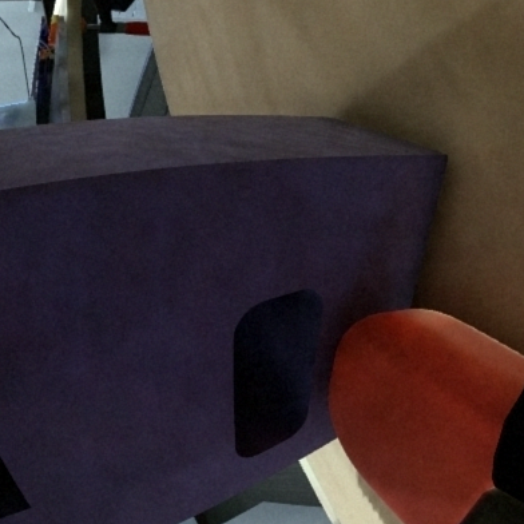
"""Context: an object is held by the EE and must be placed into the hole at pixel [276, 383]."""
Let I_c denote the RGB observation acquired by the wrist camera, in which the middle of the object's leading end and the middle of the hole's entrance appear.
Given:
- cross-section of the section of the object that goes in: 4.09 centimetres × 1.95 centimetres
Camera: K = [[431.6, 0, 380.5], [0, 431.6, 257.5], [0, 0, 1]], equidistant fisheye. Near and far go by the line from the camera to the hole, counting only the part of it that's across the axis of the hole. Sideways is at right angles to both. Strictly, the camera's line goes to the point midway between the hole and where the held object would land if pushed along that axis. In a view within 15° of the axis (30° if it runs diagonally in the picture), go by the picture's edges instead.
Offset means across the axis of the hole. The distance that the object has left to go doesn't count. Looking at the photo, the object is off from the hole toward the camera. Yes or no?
No

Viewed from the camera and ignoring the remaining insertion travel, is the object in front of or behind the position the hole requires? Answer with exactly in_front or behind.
behind

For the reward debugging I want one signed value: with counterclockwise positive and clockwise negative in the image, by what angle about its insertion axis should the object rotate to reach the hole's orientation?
6°

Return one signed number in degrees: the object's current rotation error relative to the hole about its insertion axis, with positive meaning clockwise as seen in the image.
6

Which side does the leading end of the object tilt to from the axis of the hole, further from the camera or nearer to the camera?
Further

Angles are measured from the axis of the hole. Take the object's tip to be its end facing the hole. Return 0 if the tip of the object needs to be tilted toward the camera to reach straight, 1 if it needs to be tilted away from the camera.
0

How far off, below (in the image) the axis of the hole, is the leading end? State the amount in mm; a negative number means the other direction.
-15.4

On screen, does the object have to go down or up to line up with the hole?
Down
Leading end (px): [359, 360]
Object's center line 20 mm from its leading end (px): [416, 411]
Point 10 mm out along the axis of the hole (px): [307, 413]
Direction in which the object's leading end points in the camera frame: [-0.60, -0.36, 0.71]
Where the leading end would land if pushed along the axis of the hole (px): [351, 354]
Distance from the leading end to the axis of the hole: 21.7 mm
